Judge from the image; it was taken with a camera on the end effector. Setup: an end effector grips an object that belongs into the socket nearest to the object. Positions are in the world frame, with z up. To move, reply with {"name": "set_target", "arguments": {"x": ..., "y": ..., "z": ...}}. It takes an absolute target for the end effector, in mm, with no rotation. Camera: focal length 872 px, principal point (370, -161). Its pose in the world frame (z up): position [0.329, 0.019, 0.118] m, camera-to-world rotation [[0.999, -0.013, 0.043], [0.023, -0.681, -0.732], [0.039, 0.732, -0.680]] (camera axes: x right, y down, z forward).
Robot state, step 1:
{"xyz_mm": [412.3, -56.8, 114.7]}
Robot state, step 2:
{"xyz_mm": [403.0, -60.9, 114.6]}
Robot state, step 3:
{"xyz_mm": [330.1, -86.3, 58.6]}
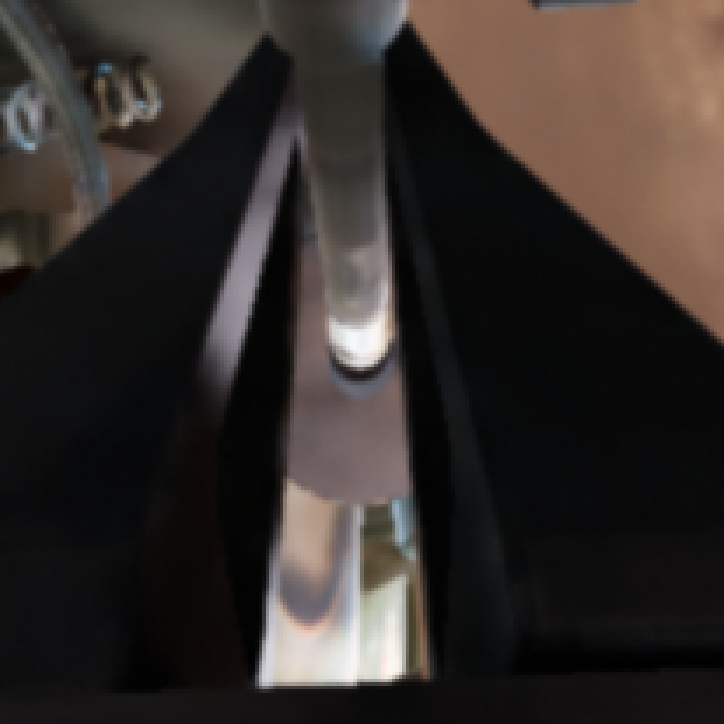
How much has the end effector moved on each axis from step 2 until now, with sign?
[-72.9, -25.4, -56.0]
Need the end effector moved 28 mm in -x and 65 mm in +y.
{"name": "set_target", "arguments": {"x": 302.1, "y": -21.3, "z": 58.6}}
